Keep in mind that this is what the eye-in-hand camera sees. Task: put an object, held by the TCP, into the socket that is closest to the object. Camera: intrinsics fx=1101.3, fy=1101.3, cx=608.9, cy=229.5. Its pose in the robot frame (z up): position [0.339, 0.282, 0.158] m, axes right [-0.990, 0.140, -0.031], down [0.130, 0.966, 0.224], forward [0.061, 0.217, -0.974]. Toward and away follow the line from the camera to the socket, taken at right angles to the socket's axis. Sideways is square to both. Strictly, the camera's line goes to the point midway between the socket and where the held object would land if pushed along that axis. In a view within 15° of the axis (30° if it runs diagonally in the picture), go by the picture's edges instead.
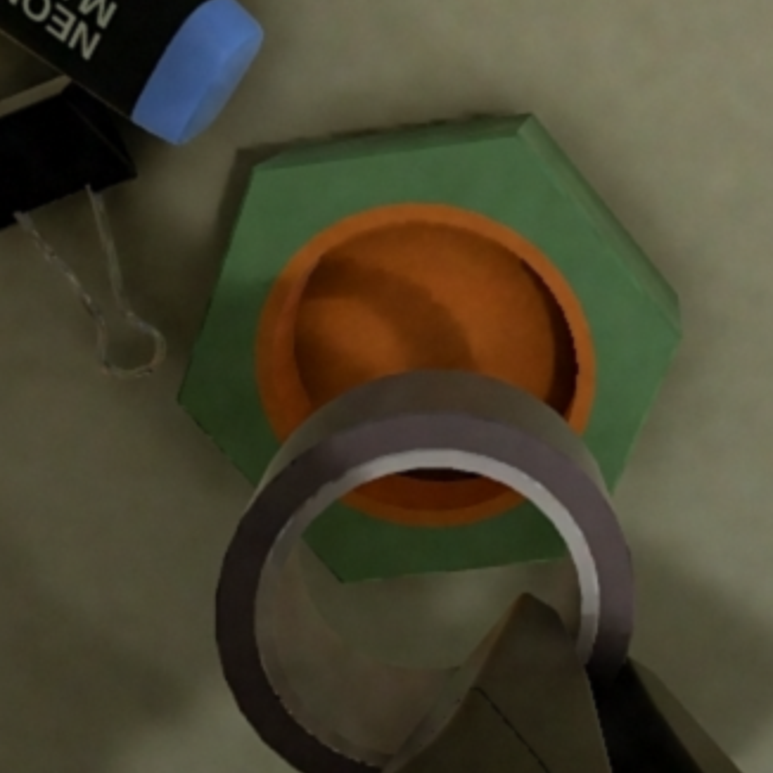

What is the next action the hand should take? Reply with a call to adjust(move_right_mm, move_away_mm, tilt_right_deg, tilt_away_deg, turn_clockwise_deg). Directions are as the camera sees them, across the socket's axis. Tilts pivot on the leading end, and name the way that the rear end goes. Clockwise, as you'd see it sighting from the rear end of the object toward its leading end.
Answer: adjust(-9.4, -0.8, -6, 9, 0)
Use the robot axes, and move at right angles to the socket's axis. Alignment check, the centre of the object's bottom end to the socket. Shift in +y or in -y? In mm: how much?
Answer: -y, 5.8 mm
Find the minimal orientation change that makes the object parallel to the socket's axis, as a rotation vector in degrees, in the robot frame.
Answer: [-4, 10, 0]
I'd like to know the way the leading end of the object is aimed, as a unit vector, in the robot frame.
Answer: [0.17, 0.08, -0.98]
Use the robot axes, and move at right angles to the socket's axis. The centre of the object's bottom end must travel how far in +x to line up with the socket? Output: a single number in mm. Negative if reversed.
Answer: 7.4
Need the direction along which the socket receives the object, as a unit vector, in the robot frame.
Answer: [0.00, 0.00, -1.00]
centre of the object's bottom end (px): [434, 544]
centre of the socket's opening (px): [424, 370]
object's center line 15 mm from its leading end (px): [430, 613]
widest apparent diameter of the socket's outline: 308 px
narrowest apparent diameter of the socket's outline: 285 px
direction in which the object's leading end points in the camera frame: [-0.13, -0.12, 0.98]
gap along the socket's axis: 37.5 mm
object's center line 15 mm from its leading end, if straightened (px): [402, 630]
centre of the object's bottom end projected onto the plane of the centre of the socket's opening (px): [486, 404]
